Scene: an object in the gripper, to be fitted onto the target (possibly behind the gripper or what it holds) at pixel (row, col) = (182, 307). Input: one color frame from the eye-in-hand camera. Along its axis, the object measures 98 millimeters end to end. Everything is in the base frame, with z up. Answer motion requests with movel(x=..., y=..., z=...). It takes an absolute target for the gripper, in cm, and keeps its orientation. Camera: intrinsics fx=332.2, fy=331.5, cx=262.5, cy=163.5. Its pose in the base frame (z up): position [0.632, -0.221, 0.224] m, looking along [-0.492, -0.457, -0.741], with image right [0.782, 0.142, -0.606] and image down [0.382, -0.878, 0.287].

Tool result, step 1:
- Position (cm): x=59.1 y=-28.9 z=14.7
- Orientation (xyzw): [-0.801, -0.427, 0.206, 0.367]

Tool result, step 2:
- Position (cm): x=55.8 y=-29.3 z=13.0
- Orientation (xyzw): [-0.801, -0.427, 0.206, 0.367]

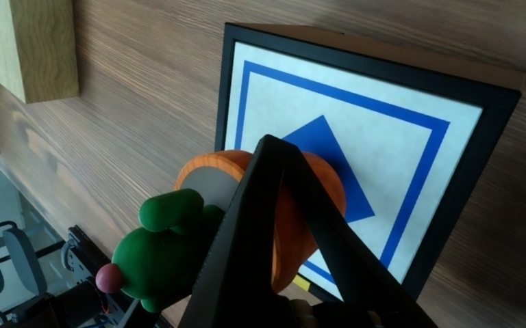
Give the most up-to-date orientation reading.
[-0.801, -0.427, 0.206, 0.367]
